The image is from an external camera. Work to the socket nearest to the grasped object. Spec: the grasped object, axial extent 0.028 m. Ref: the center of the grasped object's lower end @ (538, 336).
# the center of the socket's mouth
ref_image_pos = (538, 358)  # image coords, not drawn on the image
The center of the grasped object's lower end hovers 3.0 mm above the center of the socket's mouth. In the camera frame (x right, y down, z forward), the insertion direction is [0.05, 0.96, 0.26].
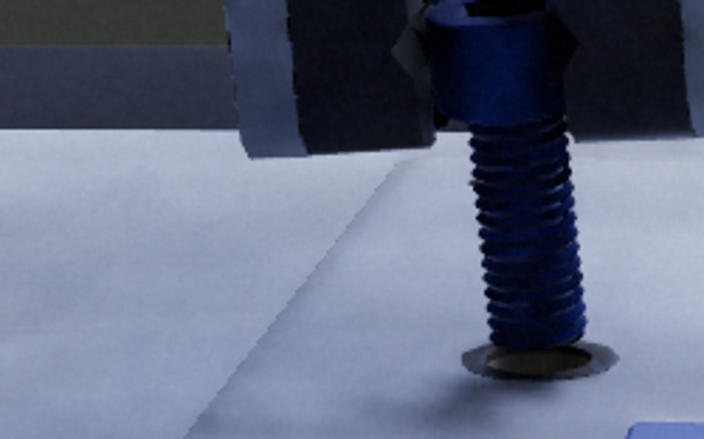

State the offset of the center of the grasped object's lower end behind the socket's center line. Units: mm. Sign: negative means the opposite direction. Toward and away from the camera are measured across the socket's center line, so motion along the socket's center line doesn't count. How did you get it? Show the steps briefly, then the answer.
Bottom at (538, 336), socket at (538, 358)
Gap along the axis ≈ 3.0 mm
Pushed straight in, it lands at (539, 372)
Its miss has a component of 13.7 px toward the viewer
Scale that way ≈ 3.39 px/mm
Offset = 13.7 / 3.39 = 4.0 mm
So: -4.0

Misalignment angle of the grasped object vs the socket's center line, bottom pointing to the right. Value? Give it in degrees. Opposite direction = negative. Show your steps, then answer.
Bottom at (538, 336)
20 mm back along its center line: (514, 101)
If it were straight, that would be at (532, 95)
The difference has a component of 18.5 px to the left
At about 12.6 px/mm, that's 18.5 / 12.6 = 1.5 mm
Its rear end leans asin(1.5 / 20) = 4° that way, so its bottom points to the right
So: +4
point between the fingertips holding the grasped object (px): (514, 146)
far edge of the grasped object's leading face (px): (538, 319)
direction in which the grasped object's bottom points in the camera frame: [0.12, 0.94, 0.33]
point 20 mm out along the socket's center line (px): (532, 121)
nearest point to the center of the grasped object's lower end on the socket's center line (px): (537, 323)
